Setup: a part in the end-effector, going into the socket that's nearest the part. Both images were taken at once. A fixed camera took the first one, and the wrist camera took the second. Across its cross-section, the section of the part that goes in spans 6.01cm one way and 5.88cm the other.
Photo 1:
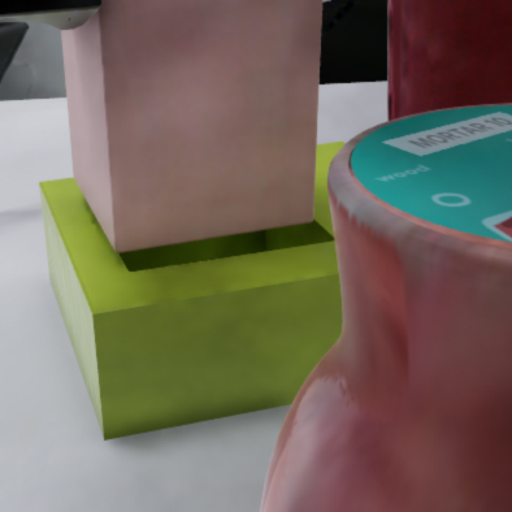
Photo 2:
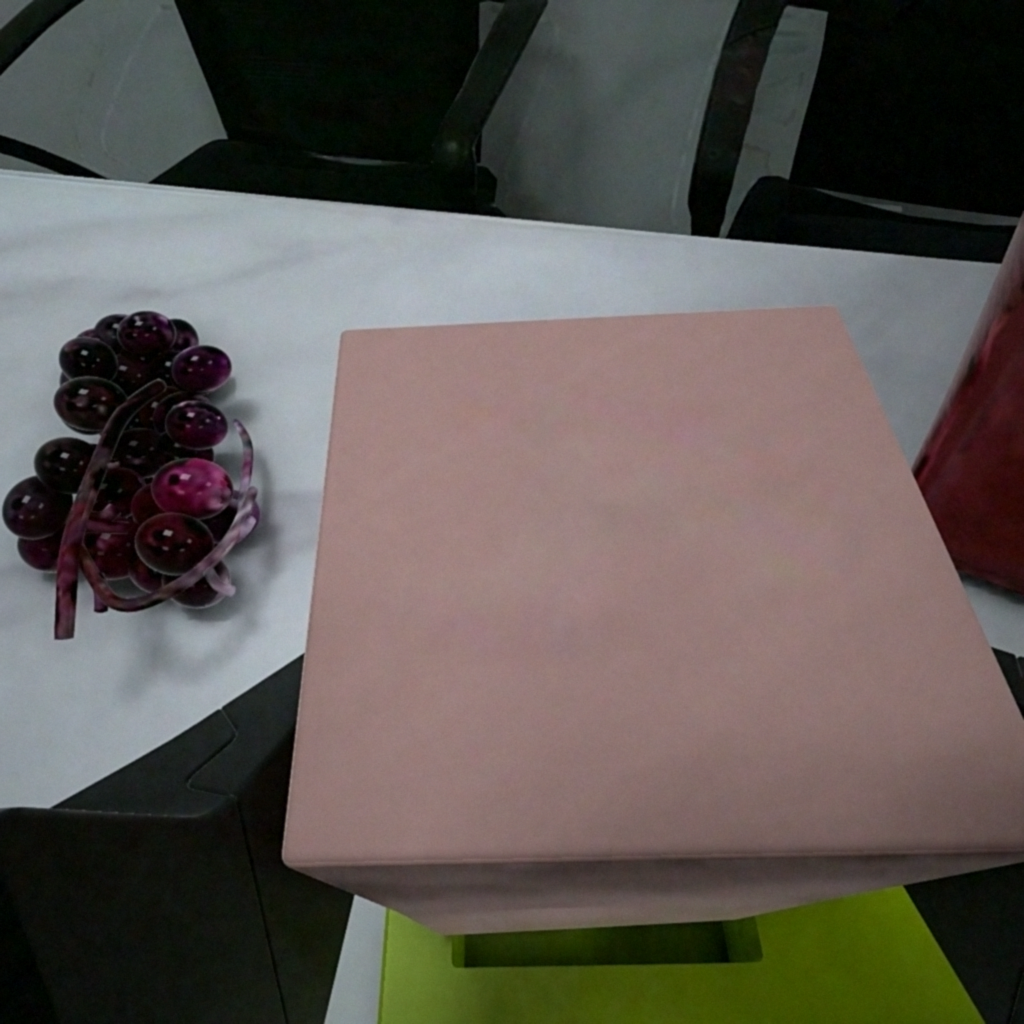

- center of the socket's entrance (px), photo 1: (204, 217)
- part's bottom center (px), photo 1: (186, 199)
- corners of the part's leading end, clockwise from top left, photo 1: (73, 178), (244, 153), (314, 223), (114, 255)
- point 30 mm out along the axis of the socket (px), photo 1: (200, 124)
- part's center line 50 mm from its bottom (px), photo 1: (182, 39)
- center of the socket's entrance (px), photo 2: (592, 803)
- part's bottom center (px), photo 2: (572, 774)
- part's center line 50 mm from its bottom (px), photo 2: (587, 701)
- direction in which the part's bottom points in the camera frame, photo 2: [0.03, 0.55, 0.83]
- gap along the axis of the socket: 0.005 m
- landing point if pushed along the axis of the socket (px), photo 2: (572, 780)
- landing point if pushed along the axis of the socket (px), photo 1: (187, 213)
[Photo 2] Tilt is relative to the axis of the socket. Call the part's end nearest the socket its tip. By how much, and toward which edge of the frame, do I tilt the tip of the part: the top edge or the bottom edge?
3.0° toward the bottom edge
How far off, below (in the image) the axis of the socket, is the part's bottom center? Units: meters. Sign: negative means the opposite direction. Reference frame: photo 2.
-0.005
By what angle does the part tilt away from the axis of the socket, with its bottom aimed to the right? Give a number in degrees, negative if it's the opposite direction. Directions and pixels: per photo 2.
-0.3
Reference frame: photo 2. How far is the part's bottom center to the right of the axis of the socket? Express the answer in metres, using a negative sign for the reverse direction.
-0.004
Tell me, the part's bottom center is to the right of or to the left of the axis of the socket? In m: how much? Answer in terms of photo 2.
left, 0.004 m
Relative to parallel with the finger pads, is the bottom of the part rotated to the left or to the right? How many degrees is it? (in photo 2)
right, 0.6 degrees
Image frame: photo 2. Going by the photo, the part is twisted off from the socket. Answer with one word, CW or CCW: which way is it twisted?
CCW
